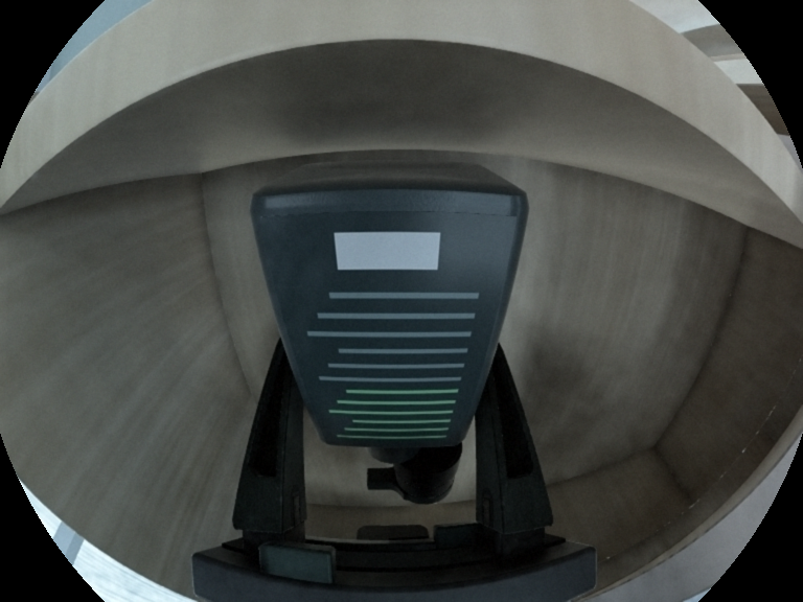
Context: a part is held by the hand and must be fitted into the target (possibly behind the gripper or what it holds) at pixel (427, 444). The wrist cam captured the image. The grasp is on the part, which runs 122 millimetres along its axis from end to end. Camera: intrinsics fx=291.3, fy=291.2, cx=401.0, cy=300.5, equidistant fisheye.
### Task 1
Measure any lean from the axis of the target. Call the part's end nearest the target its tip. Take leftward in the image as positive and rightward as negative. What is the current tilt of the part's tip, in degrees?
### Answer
2°

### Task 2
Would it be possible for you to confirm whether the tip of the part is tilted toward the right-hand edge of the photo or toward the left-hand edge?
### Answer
It is tilted toward the left-hand edge.

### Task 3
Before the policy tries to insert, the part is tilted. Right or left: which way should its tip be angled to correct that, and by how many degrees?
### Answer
Right, 2 degrees

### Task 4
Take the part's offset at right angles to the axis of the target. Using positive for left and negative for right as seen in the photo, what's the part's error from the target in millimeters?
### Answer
+17.5 mm

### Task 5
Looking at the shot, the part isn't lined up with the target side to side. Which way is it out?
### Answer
Left

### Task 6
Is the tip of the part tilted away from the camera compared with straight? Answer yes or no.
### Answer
yes

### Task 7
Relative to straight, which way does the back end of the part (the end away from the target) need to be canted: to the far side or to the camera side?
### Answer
Far side

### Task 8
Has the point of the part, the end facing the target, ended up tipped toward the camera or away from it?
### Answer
Away from it
